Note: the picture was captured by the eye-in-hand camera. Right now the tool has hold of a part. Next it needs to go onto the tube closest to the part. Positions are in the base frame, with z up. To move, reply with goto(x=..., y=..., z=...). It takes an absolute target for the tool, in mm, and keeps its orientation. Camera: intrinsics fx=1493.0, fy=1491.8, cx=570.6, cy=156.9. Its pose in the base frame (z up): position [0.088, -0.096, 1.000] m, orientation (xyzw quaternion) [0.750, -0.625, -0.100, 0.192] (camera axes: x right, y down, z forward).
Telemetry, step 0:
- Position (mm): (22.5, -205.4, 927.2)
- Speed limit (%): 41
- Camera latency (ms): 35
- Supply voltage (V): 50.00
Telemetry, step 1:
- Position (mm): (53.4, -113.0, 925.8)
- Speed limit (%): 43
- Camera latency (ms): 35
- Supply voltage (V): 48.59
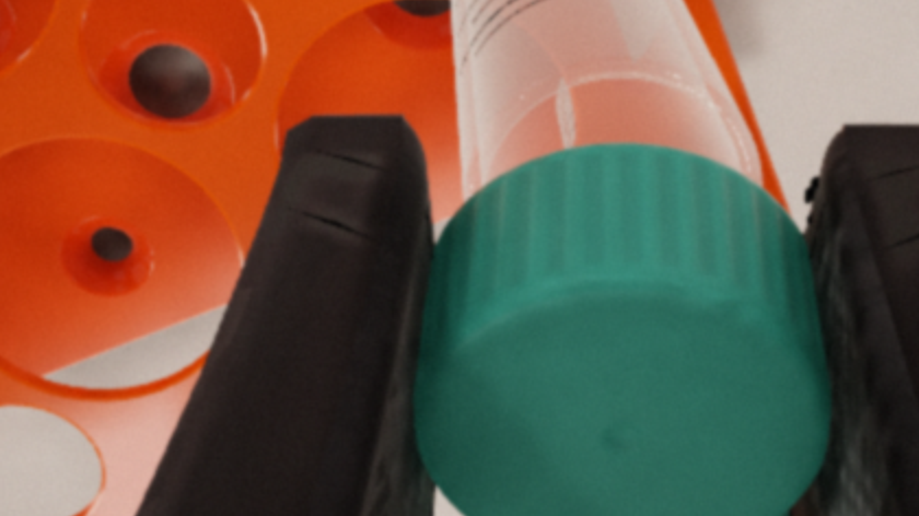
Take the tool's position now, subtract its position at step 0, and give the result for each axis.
(30.9, 92.4, -1.4)
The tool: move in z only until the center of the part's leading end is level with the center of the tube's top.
goto(x=53.4, y=-113.0, z=923.3)
